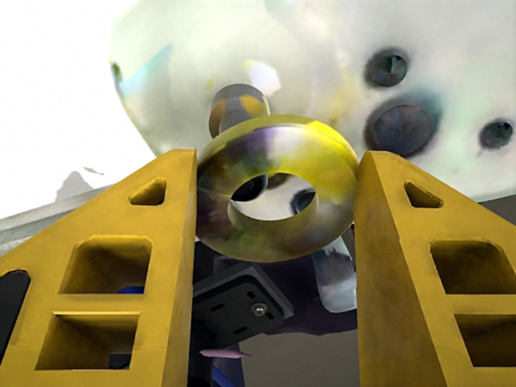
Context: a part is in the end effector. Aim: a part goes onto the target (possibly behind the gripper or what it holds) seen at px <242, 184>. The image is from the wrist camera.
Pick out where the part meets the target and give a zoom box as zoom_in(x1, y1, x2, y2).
zoom_in(150, 70, 450, 370)
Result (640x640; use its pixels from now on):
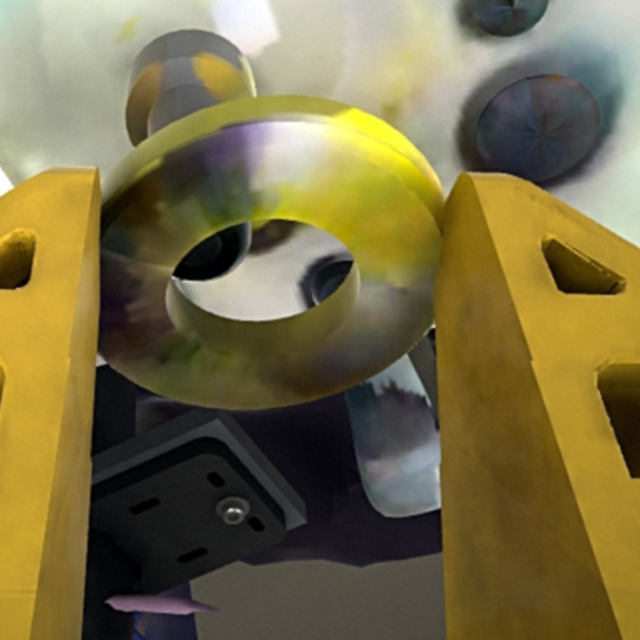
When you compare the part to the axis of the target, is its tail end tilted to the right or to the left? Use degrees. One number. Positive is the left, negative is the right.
1
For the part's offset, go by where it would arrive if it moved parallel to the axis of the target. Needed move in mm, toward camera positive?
-1.8 mm
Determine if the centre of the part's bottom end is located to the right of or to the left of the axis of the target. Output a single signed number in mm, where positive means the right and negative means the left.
5.8
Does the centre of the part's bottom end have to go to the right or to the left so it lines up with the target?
Left
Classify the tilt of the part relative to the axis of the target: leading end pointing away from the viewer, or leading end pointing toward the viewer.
Toward
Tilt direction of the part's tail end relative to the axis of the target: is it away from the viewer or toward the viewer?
Away
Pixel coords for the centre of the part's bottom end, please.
[257, 251]
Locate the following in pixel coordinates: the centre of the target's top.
[196, 244]
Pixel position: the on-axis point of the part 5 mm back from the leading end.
[259, 288]
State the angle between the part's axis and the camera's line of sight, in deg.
42°
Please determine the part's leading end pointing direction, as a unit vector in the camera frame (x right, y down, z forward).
[-0.03, -0.68, 0.74]
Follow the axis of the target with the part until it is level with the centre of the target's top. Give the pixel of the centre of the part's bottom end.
[255, 226]
